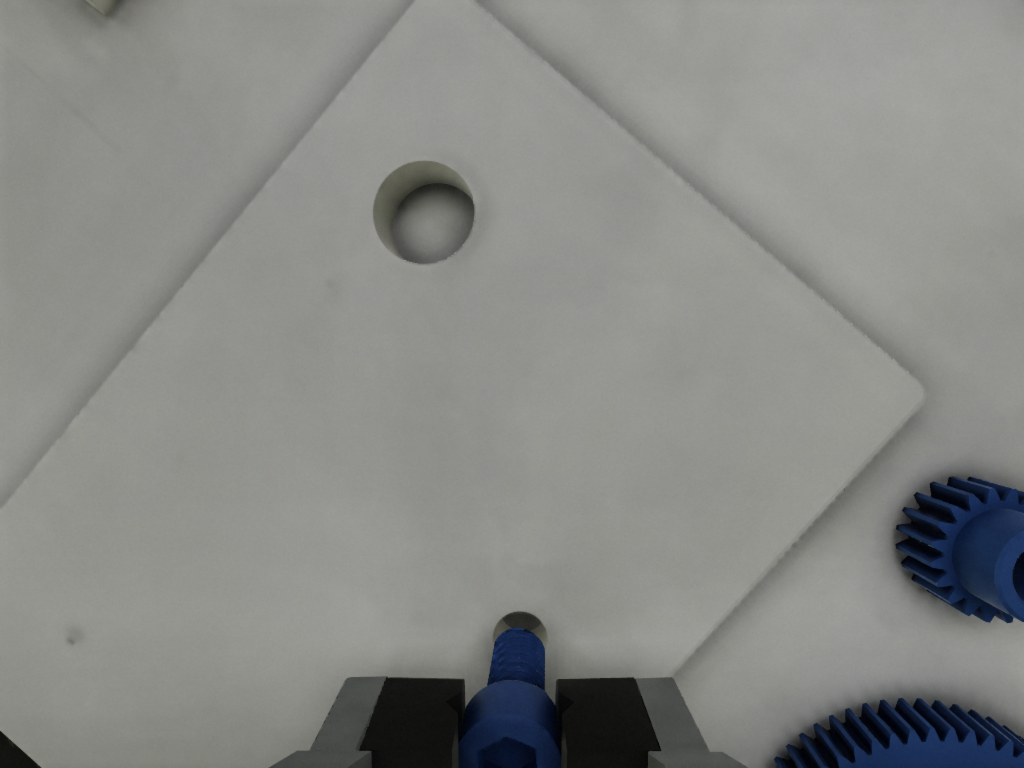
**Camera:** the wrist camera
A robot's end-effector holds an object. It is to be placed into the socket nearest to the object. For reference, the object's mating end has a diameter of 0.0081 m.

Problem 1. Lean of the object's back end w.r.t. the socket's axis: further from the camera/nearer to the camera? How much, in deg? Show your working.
If it were straight, the object would be seen about 25° from end-on
It's seen about 26° from end-on
Its back end leans 26 - 25 = 1° further from the camera, so its leading end points nearer to the camera
Final answer: 1° further
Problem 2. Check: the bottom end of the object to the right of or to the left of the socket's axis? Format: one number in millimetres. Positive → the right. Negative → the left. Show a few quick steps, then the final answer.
Leading end at (519, 651), socket at (520, 638)
Gap along the axis ≈ 6.8 mm
Pushed straight in, it lands at (521, 633)
Its miss has a component of 0.2 px to the right
Scale that way ≈ 5.96 px/mm
Offset = 0.2 / 5.96 = 0.0 mm
Final answer: 0.0
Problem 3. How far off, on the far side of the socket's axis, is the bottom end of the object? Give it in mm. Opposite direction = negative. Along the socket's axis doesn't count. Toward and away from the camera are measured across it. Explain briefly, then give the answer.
Leading end at (519, 651), socket at (520, 638)
Gap along the axis ≈ 6.8 mm
Pushed straight in, it lands at (521, 633)
Its miss has a component of 5.4 px nearer to the camera
Scale that way ≈ 5.85 px/mm
Offset = 5.4 / 5.85 = 0.9 mm
Final answer: -0.9
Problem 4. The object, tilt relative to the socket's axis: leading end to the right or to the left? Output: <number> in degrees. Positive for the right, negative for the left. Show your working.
Leading end at (519, 651)
20 mm back along its center line: (512, 726)
If it were straight, that would be at (512, 722)
The difference has a component of 0.2 px to the left
At about 7.91 px/mm, that's 0.2 / 7.91 = 0.0 mm
Its back end leans asin(0.0 / 20) = 0° that way
Final answer: 0
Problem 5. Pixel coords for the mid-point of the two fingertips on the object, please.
(510, 724)
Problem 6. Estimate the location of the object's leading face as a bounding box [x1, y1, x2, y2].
[493, 626, 544, 676]
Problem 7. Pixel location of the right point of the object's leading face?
(545, 654)
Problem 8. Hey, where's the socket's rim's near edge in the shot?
(522, 612)
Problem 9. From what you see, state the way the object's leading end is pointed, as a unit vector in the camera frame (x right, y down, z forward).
[0.06, -0.06, 1.00]
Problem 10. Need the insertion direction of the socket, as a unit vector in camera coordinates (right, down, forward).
[0.05, -0.04, 1.00]
